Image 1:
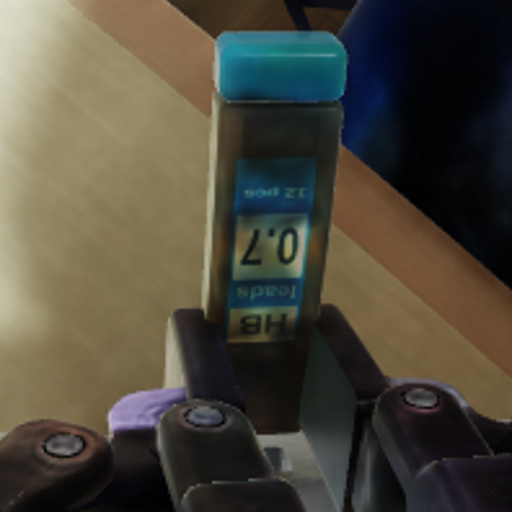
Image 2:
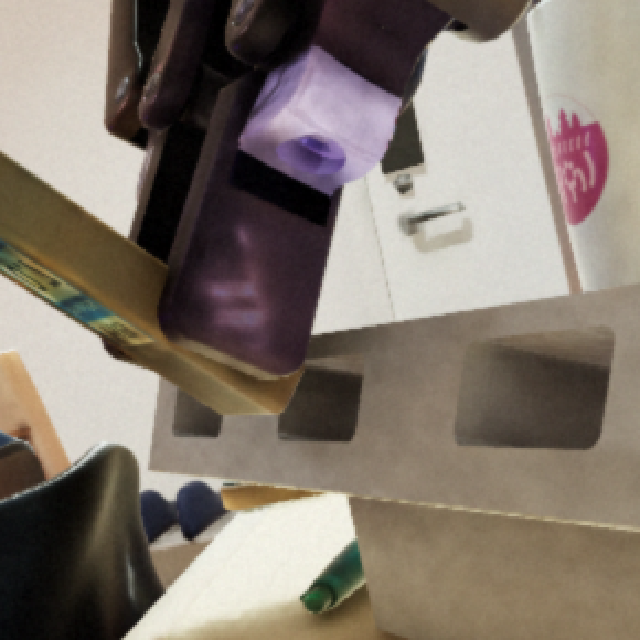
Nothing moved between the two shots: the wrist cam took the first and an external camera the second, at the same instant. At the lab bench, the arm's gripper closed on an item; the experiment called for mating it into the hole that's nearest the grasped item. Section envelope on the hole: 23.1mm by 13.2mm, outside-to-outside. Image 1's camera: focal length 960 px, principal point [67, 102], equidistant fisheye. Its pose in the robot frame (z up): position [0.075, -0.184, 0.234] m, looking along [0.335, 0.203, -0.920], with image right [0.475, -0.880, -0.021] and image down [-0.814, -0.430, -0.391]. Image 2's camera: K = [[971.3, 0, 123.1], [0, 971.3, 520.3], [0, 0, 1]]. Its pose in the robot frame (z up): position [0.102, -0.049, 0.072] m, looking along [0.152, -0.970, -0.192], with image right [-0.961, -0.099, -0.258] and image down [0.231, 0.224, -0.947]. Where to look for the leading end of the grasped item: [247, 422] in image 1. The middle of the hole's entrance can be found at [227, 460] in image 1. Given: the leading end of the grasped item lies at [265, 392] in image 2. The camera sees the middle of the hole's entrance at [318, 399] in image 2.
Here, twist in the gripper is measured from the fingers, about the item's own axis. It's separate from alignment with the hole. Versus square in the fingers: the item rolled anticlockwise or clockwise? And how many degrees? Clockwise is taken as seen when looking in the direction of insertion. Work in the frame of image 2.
1° clockwise
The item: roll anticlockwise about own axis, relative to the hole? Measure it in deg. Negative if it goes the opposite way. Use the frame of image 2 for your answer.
1
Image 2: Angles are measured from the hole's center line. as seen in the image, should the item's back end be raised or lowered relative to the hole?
it should be lowered.
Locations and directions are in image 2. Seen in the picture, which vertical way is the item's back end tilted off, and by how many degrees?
Up, 22°
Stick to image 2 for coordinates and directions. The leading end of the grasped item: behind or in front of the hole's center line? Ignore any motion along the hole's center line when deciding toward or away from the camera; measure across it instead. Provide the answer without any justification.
Behind
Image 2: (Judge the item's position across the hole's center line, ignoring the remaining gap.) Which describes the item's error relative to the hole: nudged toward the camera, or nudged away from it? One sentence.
It's nudged away from the camera.
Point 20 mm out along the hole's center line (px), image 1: [232, 359]
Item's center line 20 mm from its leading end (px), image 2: [164, 325]
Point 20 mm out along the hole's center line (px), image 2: [204, 380]
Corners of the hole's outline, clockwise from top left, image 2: [286, 361], [366, 352], [354, 442], [276, 440]
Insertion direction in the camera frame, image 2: [0.93, 0.10, 0.36]
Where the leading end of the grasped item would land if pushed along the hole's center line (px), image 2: [307, 399]
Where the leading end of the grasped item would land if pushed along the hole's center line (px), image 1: [245, 460]
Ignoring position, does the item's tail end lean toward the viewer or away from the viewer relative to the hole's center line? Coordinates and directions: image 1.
Toward
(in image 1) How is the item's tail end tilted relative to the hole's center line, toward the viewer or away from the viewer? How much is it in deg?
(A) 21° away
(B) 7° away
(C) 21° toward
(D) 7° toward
C
